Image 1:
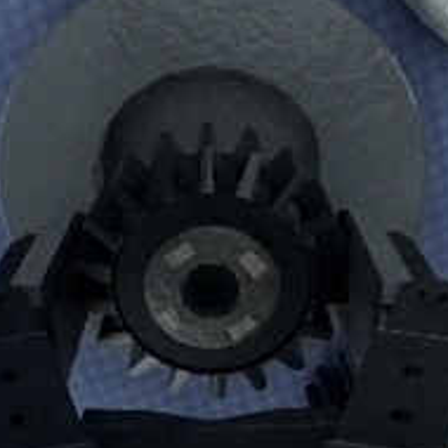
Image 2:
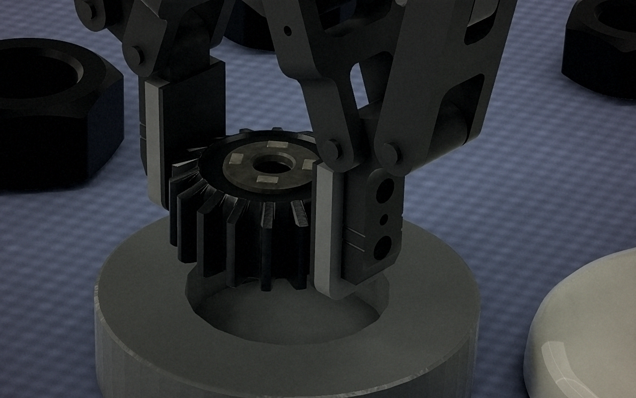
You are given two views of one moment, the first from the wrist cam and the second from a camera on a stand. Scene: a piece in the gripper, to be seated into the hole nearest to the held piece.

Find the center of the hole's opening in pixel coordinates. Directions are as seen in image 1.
(210, 184)
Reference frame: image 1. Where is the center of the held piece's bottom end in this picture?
(212, 243)
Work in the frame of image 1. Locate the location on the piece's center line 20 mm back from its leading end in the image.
(212, 285)
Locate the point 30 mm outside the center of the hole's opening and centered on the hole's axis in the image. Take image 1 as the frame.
(208, 231)
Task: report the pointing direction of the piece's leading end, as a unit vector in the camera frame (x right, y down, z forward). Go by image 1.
[-0.03, -0.25, 0.97]
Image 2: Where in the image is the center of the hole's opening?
(287, 288)
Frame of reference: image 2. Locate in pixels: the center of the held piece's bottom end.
(271, 239)
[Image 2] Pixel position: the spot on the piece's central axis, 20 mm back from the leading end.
(272, 171)
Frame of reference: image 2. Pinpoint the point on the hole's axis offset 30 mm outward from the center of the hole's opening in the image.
(290, 188)
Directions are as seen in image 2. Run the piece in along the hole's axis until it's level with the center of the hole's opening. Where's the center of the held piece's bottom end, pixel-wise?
(269, 299)
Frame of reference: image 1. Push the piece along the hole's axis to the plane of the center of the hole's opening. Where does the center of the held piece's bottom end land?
(212, 214)
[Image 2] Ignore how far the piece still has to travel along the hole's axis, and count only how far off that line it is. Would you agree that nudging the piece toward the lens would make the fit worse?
Yes
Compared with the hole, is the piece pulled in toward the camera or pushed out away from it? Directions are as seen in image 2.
Pulled in
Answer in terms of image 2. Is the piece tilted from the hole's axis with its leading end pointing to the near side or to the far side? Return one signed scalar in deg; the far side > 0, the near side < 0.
+1
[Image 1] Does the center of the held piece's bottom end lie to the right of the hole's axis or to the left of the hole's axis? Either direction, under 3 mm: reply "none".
none
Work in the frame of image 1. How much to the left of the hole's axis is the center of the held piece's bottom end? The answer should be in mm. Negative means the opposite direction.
-1
